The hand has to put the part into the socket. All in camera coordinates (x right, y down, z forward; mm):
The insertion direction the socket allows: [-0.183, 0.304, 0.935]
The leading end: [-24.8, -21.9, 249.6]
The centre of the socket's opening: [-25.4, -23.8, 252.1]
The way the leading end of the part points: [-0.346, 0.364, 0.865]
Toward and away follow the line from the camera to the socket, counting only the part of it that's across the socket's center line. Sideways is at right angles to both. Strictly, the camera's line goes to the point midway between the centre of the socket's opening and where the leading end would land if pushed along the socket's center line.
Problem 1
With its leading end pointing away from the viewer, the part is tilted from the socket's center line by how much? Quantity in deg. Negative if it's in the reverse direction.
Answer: -6.2
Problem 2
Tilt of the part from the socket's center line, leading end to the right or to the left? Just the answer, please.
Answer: Left
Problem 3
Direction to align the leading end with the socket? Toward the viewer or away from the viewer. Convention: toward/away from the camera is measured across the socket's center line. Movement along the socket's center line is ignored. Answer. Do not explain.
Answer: Away
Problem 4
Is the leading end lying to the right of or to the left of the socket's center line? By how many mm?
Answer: Right, 0.7 mm
